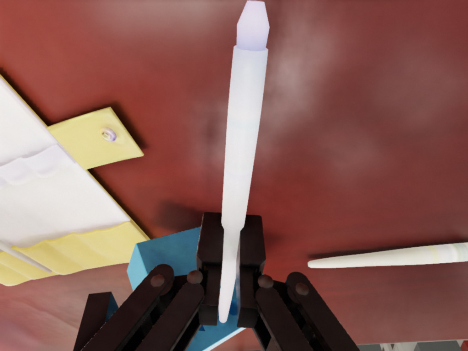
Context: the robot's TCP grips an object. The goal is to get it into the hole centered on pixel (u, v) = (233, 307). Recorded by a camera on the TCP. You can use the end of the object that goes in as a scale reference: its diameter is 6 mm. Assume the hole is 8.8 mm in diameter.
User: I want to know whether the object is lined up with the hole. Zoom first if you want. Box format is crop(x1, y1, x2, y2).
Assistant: crop(180, 251, 280, 351)
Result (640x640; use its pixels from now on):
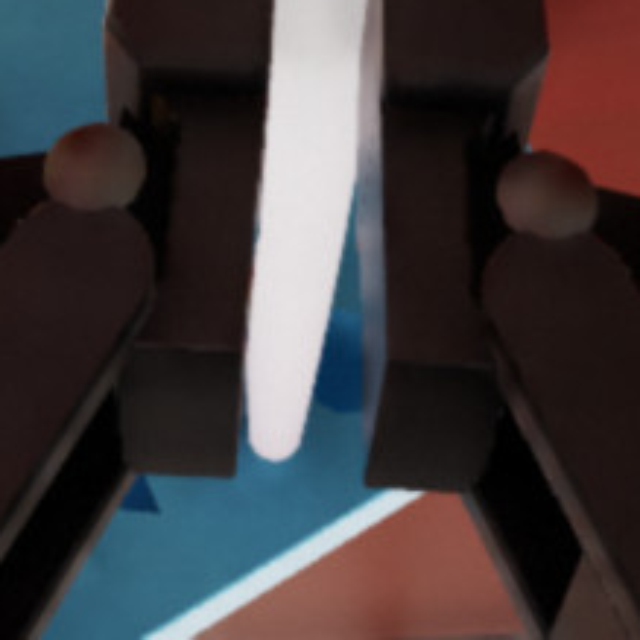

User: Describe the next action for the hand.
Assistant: Swing the object's rear end 20° to the right, pivoting on its leading end. Move the object 6.3 mm to the right and 7.6 mm toward the top of the picture. Then push it straight in.

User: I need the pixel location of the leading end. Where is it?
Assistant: x=274, y=439

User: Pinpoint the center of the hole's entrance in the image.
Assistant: x=340, y=359

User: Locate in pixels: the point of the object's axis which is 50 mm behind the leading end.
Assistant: x=306, y=131

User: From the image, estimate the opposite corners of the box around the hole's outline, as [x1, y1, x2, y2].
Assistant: [294, 308, 386, 413]

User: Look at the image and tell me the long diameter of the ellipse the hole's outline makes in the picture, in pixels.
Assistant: 108 px

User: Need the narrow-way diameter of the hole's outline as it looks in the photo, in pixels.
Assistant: 87 px

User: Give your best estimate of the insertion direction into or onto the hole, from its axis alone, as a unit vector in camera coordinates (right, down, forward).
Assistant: [-0.40, 0.68, 0.61]

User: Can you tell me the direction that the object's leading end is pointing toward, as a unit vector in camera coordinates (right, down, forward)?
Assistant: [-0.07, 0.76, 0.65]

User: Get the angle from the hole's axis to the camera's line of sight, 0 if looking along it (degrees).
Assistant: 31°

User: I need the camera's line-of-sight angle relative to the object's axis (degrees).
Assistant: 21°

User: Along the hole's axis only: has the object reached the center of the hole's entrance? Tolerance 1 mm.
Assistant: Yes

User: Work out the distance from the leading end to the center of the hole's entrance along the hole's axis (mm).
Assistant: 0.4 mm

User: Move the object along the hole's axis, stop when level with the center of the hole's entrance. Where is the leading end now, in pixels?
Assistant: x=272, y=441
